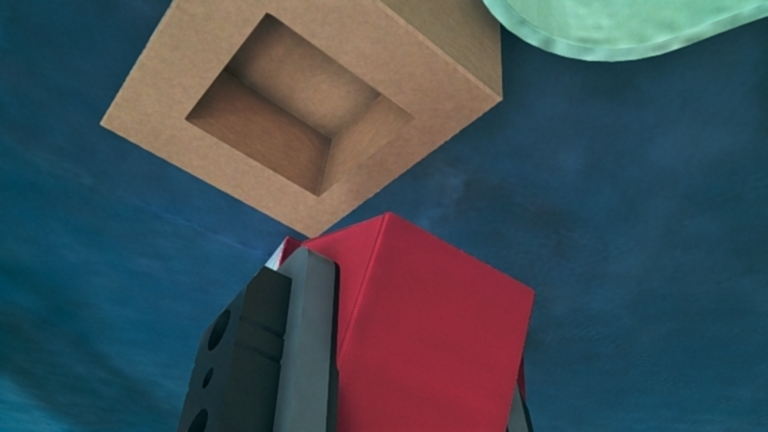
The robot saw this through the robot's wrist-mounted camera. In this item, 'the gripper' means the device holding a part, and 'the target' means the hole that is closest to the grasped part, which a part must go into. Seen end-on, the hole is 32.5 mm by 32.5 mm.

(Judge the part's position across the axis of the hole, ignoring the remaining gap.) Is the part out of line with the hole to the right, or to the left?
right
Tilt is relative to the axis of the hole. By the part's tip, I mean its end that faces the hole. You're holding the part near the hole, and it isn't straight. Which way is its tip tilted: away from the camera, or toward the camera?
toward
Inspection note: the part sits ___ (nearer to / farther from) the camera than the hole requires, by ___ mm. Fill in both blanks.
Farther from, 8.8 mm
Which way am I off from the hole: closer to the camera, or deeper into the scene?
Deeper into the scene.
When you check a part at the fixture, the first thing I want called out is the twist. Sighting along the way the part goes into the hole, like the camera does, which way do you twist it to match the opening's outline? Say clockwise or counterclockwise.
clockwise
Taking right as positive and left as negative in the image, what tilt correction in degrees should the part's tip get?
-8.6°
